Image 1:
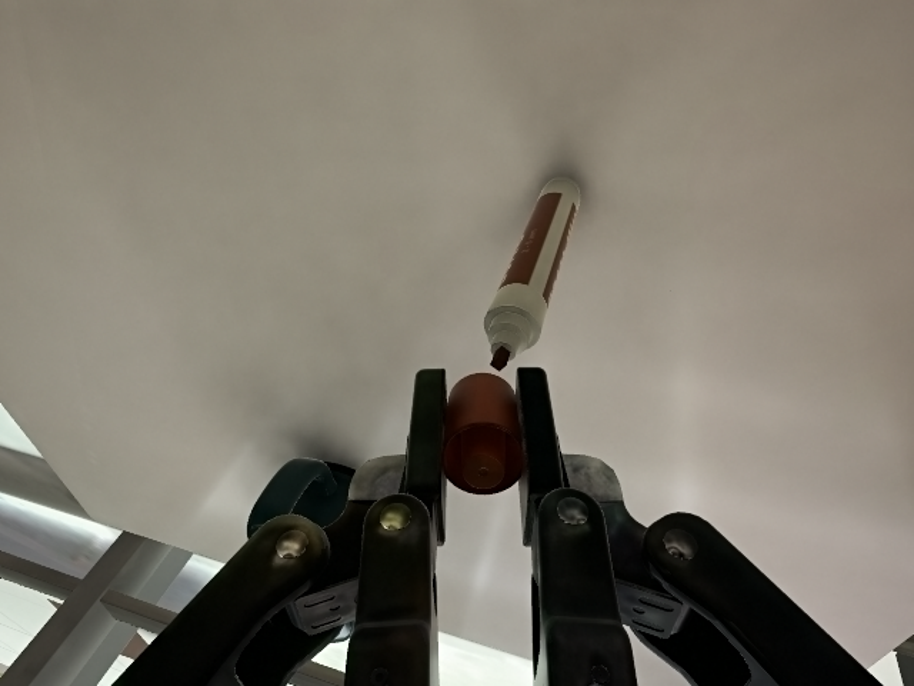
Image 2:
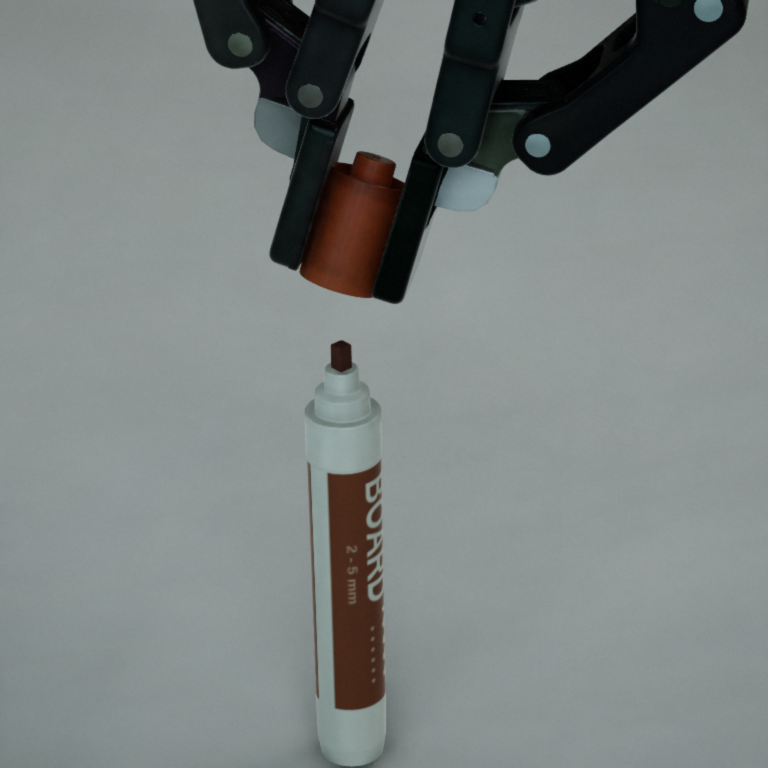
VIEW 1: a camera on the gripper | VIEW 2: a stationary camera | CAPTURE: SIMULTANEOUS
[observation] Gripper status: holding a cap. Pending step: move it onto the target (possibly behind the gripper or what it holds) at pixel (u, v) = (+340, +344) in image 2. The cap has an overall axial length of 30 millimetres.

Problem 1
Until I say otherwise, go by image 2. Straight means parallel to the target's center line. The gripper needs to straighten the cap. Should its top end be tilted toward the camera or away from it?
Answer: toward
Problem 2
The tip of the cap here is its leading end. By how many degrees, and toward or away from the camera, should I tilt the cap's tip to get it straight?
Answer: 14 degrees, away from the camera.
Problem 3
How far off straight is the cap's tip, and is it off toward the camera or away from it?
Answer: 14°, toward the camera
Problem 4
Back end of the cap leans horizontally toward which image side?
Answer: Right
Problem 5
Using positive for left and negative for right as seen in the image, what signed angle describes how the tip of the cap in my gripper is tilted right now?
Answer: 19°
